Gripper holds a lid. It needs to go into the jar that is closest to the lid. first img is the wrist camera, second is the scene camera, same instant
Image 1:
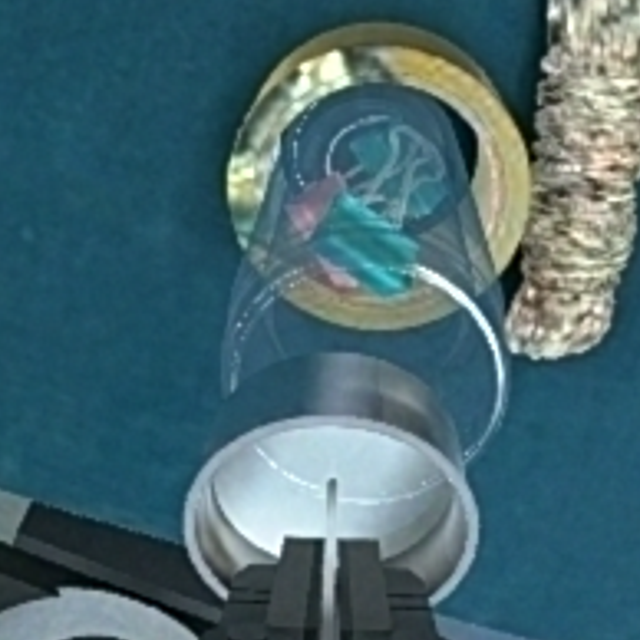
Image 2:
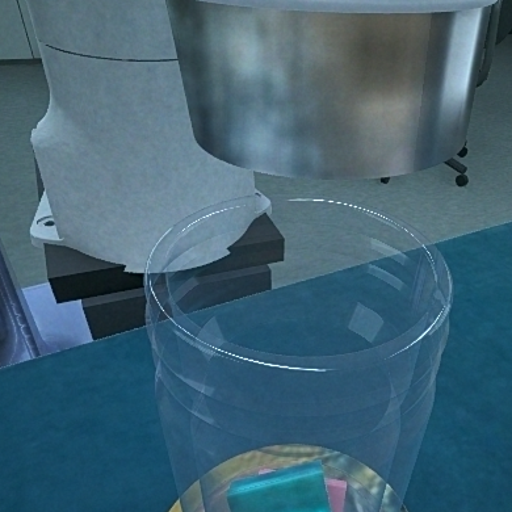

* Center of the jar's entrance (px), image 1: x=365, y=390
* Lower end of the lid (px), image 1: x=333, y=458
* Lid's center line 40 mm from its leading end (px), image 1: x=327, y=617
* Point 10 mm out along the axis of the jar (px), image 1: x=364, y=414
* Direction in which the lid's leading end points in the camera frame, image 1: [0.02, -0.62, 0.78]
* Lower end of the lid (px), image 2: x=332, y=127
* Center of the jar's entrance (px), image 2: x=305, y=260
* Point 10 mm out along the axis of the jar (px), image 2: x=308, y=217
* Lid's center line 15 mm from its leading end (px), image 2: x=331, y=31
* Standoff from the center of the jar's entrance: 26 mm
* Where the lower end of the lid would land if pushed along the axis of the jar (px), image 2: x=323, y=249
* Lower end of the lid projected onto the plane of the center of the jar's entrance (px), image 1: x=338, y=390
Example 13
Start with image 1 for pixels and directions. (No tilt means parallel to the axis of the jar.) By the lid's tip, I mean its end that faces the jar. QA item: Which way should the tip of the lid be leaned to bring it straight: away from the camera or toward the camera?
The tip should be leaned 4.9° away from the camera.
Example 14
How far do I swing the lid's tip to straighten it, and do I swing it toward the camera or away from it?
4.9°, away from the camera
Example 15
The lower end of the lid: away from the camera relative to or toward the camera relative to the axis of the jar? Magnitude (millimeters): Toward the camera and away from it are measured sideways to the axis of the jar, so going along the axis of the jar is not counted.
0 mm
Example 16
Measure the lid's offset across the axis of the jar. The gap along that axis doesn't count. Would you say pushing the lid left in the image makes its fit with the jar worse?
Yes
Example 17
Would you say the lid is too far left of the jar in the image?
Yes
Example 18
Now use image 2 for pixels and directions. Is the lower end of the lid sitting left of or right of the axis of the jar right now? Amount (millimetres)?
Right, 3 mm
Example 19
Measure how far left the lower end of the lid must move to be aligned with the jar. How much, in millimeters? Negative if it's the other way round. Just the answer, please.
3
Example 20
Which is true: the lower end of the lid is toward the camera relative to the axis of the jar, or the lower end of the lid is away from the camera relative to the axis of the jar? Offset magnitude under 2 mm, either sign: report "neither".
Away
